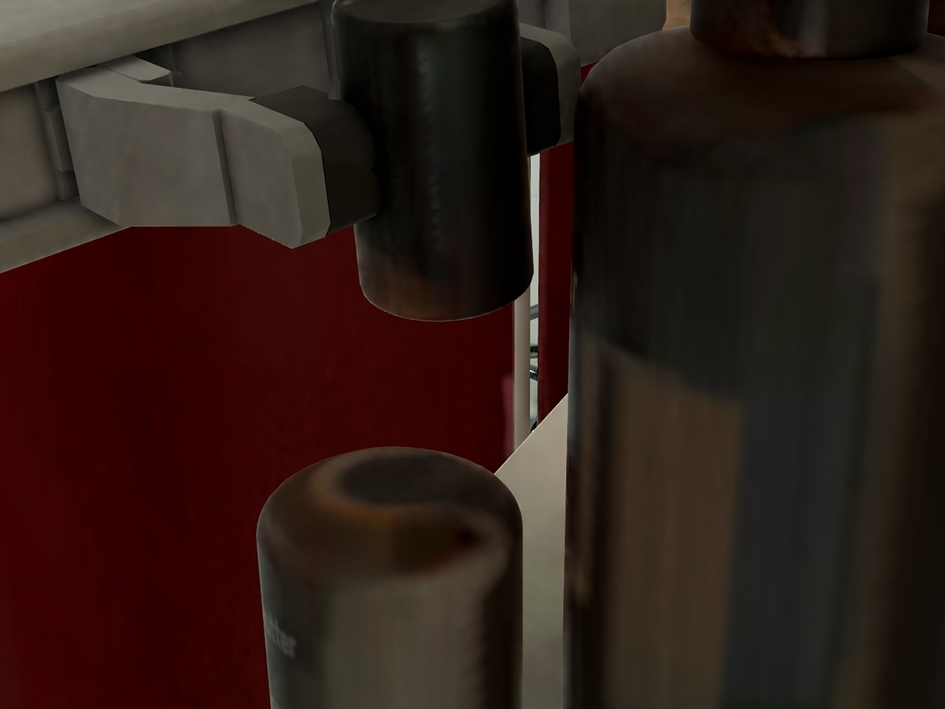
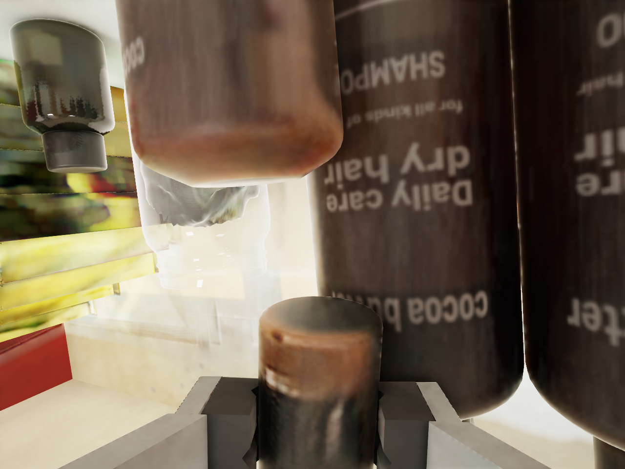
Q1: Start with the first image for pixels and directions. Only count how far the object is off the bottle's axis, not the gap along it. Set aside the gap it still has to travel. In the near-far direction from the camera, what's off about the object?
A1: It's too far from the camera.
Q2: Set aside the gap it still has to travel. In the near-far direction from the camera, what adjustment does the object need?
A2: Move it nearer the camera.
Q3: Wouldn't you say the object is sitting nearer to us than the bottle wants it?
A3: No
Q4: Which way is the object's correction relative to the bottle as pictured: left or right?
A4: Left
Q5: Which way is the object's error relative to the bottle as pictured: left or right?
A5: Right
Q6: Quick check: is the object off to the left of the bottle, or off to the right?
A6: It's off to the right.
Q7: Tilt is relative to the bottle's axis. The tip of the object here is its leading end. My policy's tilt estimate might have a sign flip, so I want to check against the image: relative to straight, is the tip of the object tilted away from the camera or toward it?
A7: The tip is tilted away from the camera.
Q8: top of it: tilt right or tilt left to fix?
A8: right
